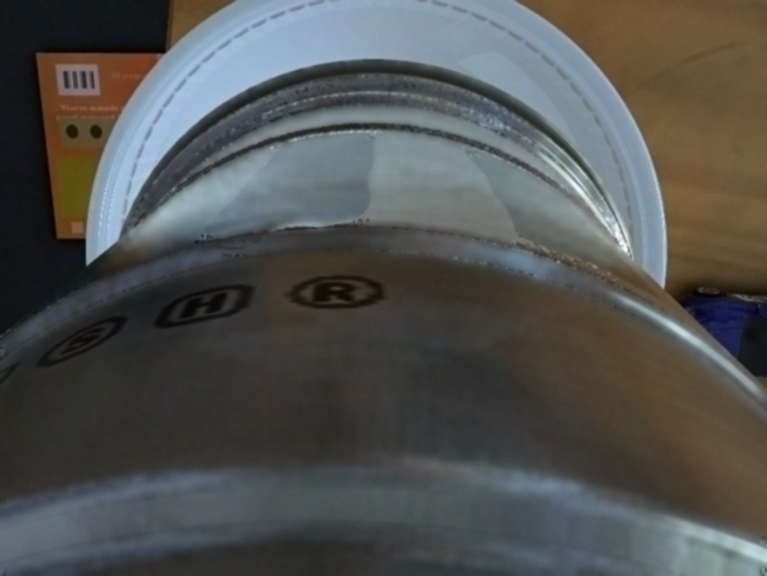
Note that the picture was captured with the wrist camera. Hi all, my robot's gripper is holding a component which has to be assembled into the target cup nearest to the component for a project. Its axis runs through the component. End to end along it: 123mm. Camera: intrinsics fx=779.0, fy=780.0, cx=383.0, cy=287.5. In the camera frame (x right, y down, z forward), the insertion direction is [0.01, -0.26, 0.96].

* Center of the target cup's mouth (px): (375, 277)
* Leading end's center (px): (374, 334)
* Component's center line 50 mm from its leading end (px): (367, 471)
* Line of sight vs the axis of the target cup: 14.5°
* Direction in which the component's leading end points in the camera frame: [0.01, -0.27, 0.96]
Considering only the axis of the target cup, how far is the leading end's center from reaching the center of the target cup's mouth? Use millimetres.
Hard to tell when looking along the axis: probably 10 to 27 mm. A look from the side would settle it.
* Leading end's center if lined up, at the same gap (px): (373, 301)
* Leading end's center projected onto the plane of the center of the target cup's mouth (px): (376, 307)
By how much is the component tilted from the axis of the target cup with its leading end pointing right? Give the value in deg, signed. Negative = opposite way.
-0.2
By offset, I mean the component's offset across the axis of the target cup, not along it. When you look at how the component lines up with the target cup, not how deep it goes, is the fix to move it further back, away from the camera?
No
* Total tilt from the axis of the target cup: 0.3°
